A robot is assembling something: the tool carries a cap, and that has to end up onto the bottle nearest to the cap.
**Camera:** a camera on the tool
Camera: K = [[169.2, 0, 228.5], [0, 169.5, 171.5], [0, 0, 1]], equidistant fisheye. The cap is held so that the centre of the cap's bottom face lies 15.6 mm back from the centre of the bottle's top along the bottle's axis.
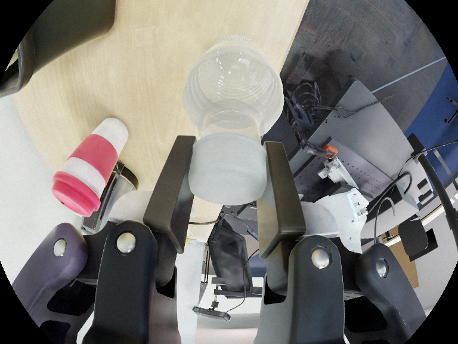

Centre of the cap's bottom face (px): (228, 161)
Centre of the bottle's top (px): (230, 135)
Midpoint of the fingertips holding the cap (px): (228, 159)
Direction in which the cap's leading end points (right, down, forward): [0.05, -0.82, 0.56]
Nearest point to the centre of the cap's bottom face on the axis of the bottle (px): (229, 161)
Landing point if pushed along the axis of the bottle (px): (230, 135)
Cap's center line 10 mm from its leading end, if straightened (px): (226, 182)

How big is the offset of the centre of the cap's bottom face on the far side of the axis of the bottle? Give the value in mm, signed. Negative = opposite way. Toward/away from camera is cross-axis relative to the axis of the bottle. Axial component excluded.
0.0

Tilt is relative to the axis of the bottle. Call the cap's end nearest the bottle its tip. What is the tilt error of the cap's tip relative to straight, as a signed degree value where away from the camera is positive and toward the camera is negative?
-6°

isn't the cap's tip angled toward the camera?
yes
